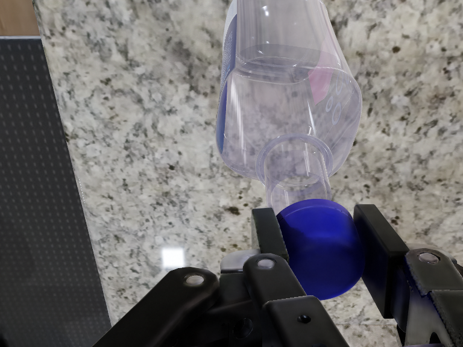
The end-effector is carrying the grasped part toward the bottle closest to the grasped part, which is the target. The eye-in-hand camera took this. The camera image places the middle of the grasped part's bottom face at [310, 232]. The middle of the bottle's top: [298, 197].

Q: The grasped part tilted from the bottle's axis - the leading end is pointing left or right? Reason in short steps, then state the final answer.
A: Leading end at [310, 232]
20 mm back along its center line: [322, 274]
If it were straight, that would be at [317, 275]
The difference has a component of 4.8 px right
At about 3.17 px/mm, that's 4.8 / 3.17 = 1.5 mm
Its rear end leans asin(1.5 / 20) = 4° that way, so its leading end points left
So: Left
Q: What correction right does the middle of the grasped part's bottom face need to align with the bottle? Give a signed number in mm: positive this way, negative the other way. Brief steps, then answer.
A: Leading end at [310, 232], bottle at [298, 197]
Gap along the axis ≈ 19.6 mm
Pushed straight on, it lands at [304, 197]
Its miss has a component of 6.1 px right
Scale that way ≈ 2.63 px/mm
Offset = 6.1 / 2.63 = 2.3 mm
So: -2.3
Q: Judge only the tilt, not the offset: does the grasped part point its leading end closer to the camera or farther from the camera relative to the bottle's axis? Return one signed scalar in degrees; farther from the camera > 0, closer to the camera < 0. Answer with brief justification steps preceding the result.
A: Leading end at [310, 232]
20 mm back along its center line: [322, 274]
If it were straight, that would be at [317, 275]
The difference has a component of 0.5 px closer to the camera
At about 2.12 px/mm, that's 0.5 / 2.12 = 0.2 mm
Its rear end leans asin(0.2 / 20) = 1° that way, so its leading end points farther from the camera
So: 1
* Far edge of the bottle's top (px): [302, 222]
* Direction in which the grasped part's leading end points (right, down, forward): [-0.05, -0.57, 0.82]
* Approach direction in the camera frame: [0.02, -0.59, 0.80]
